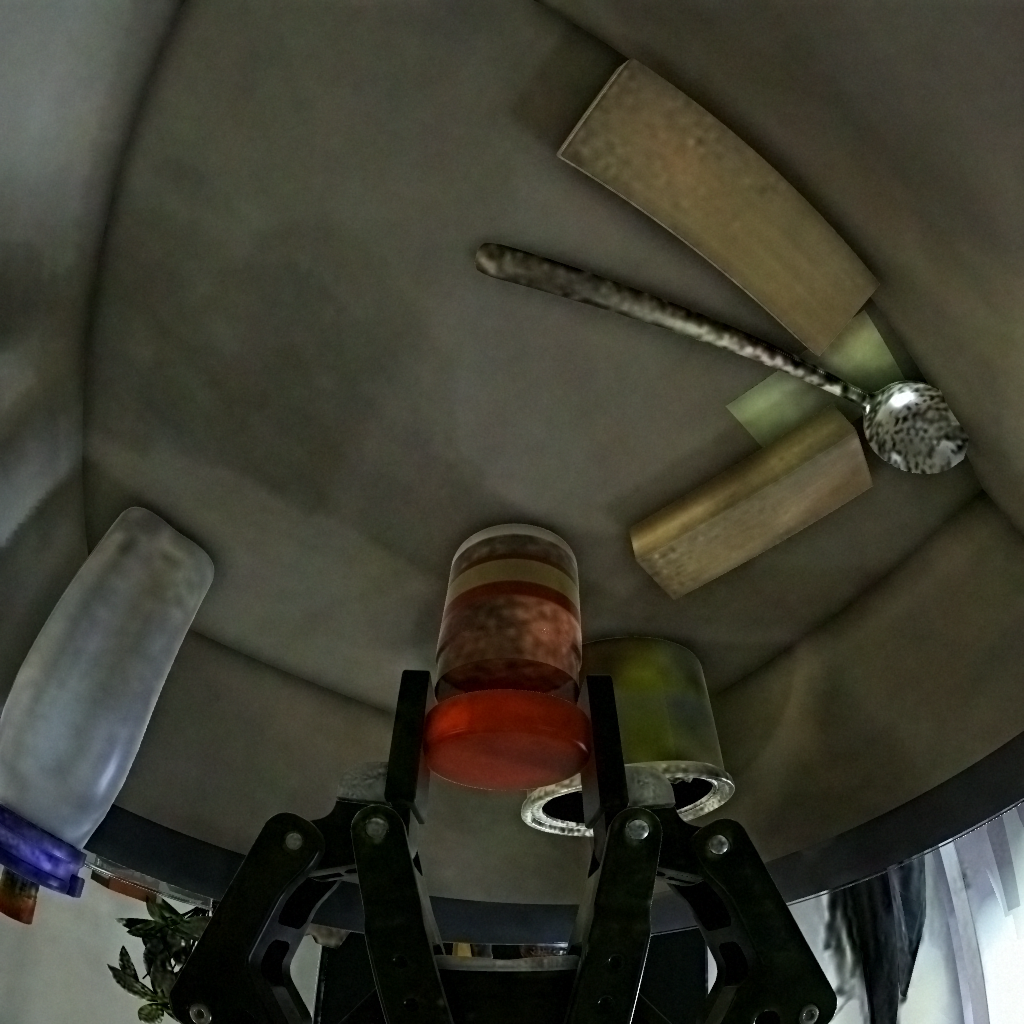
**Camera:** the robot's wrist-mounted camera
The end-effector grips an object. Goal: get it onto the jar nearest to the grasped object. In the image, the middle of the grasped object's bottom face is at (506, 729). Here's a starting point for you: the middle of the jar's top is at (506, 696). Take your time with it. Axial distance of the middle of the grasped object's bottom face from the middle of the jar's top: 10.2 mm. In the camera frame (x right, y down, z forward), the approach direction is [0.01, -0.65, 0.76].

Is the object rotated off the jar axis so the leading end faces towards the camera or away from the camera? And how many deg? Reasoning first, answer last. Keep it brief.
Leading end at (506, 729)
10 mm back along its center line: (506, 763)
If it were straight, that would be at (506, 764)
The difference has a component of 0.3 px towards the camera
At about 1.39 px/mm, that's 0.3 / 1.39 = 0.2 mm
Its rear end leans asin(0.2 / 10) = 1° that way, so its leading end points away from the camera
=> 1° away
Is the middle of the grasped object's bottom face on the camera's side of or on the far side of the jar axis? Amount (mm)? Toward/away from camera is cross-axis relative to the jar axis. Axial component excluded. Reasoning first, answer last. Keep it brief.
Leading end at (506, 729), jar at (506, 696)
Gap along the axis ≈ 10.2 mm
Pushed straight on, it lands at (507, 696)
Its miss has a component of 0.9 px towards the camera
Scale that way ≈ 1.73 px/mm
Offset = 0.9 / 1.73 = 0.5 mm
=> 0.5 mm to the camera's side
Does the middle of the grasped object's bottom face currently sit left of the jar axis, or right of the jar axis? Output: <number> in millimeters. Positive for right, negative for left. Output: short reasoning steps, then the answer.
Leading end at (506, 729), jar at (506, 696)
Gap along the axis ≈ 10.2 mm
Pushed straight on, it lands at (507, 696)
Its miss has a component of 0.8 px right
Scale that way ≈ 3.68 px/mm
Offset = 0.8 / 3.68 = 0.2 mm
=> 0.2
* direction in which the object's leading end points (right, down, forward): [0.01, -0.63, 0.77]
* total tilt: 1°
